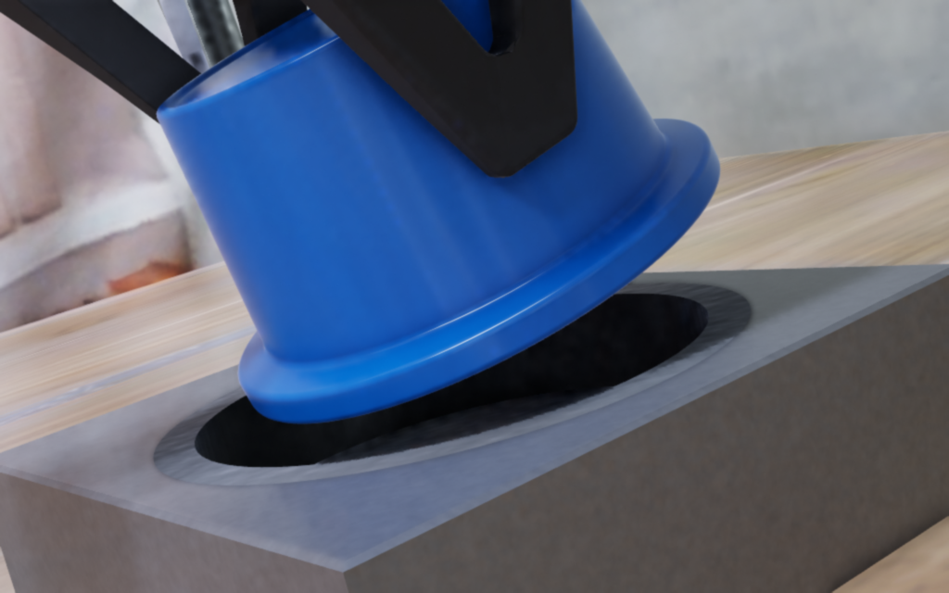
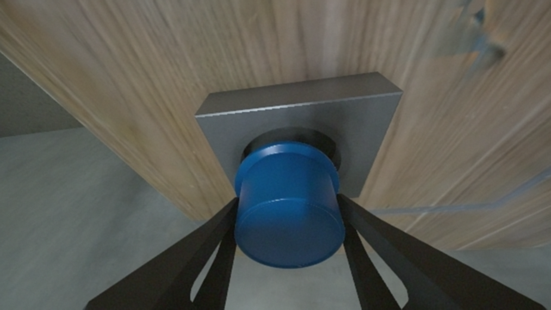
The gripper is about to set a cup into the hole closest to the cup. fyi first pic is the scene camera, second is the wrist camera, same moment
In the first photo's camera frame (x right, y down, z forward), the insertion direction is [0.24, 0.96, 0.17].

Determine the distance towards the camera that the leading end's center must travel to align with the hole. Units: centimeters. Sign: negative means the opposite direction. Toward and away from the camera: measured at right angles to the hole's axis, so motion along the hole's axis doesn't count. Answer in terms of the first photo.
0.03
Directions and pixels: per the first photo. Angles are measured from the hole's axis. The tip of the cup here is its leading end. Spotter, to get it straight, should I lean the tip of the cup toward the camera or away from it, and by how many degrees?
Toward the camera, 8.0°
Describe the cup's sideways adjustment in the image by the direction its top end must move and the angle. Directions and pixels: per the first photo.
Right, 13.6°
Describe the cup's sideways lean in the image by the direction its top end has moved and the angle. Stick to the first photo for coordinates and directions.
Left, 13.6°
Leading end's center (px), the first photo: (480, 273)
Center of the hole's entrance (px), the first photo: (450, 369)
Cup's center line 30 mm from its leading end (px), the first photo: (390, 105)
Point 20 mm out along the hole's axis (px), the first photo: (419, 248)
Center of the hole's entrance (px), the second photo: (290, 167)
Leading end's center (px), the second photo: (286, 186)
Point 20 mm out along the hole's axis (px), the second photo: (291, 188)
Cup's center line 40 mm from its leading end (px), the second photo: (288, 230)
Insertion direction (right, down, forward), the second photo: [0.01, -0.70, 0.71]
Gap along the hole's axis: 1.37 cm
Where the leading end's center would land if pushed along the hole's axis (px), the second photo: (285, 173)
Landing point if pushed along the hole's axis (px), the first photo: (501, 356)
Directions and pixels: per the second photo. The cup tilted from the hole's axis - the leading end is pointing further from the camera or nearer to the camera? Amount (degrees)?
Further, 15.7°
